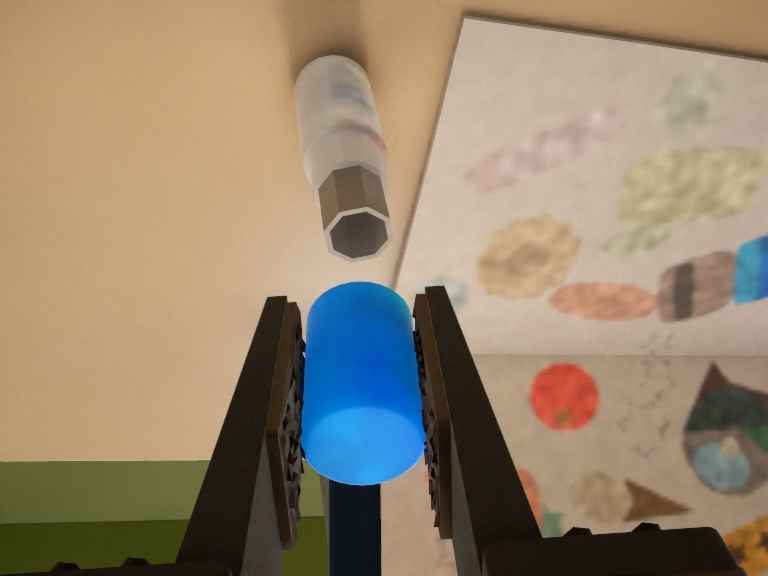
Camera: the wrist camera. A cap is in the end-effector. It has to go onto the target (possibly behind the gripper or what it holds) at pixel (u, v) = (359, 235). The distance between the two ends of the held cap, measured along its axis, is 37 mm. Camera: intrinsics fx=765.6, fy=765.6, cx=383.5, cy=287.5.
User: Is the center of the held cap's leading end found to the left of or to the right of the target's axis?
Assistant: Left
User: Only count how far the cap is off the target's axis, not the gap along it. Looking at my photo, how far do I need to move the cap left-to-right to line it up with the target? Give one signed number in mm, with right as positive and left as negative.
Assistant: +3.5 mm
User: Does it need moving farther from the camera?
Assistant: Yes.
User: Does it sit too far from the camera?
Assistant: No.
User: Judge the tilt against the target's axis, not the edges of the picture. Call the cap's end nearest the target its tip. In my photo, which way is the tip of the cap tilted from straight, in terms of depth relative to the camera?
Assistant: Away from the camera
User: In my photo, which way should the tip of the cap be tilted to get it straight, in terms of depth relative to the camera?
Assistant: Toward the camera
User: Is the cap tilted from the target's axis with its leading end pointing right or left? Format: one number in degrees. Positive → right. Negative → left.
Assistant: +4
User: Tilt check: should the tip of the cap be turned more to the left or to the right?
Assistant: left
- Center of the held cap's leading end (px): [359, 322]
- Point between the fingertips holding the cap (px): [360, 347]
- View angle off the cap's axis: 39°
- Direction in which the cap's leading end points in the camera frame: [-0.05, -0.60, 0.80]
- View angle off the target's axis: 39°
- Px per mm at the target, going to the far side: 2.9
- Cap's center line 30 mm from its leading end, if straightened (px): [376, 428]
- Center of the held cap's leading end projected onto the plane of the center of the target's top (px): [344, 228]
